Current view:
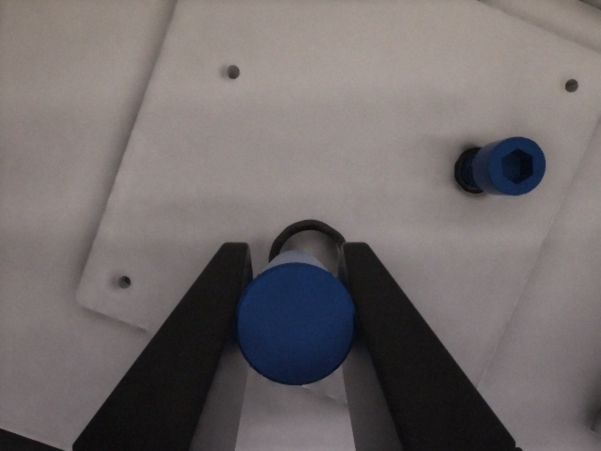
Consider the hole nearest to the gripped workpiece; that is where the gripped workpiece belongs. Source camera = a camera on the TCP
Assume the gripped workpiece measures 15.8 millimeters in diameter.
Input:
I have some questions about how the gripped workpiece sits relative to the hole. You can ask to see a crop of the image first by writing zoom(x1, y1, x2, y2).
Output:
zoom(190, 161, 480, 451)
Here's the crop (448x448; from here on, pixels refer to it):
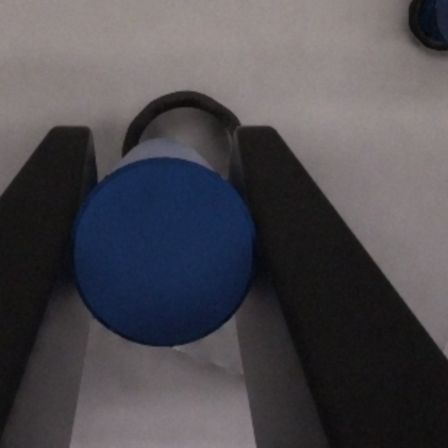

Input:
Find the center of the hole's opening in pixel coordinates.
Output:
(185, 156)

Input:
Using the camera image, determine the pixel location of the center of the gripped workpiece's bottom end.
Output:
(162, 185)

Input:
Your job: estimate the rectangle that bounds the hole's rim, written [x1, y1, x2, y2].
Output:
[136, 107, 234, 204]

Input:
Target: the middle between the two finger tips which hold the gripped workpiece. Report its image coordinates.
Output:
(155, 155)

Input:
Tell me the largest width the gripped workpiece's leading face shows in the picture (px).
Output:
96

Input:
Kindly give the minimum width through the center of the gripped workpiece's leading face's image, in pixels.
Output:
95

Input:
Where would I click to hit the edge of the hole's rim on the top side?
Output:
(186, 107)

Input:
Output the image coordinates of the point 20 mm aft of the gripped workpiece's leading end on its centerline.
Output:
(162, 202)

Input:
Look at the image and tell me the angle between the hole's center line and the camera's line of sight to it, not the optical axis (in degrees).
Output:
11

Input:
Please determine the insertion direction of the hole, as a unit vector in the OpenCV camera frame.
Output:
[-0.02, -0.09, 1.00]

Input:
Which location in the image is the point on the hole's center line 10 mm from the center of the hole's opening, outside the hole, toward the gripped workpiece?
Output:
(188, 168)

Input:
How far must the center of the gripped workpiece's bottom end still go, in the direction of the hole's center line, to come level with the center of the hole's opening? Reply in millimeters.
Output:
Unclear from nearly end-on: roughly 0 to 9 mm. A side view would settle it.

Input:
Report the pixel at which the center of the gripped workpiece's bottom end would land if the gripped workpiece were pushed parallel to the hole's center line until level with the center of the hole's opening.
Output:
(162, 180)

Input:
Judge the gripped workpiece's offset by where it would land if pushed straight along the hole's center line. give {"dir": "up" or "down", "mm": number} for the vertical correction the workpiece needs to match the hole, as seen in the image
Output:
{"dir": "up", "mm": 4.2}

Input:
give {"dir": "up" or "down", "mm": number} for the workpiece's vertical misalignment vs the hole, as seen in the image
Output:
{"dir": "down", "mm": 4.2}

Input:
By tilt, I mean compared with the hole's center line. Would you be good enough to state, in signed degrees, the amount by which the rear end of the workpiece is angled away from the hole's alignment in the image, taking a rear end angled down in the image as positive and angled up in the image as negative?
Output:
-7°

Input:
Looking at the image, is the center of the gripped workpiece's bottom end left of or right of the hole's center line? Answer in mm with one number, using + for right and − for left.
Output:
-4.0

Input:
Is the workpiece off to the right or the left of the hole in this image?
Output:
The left
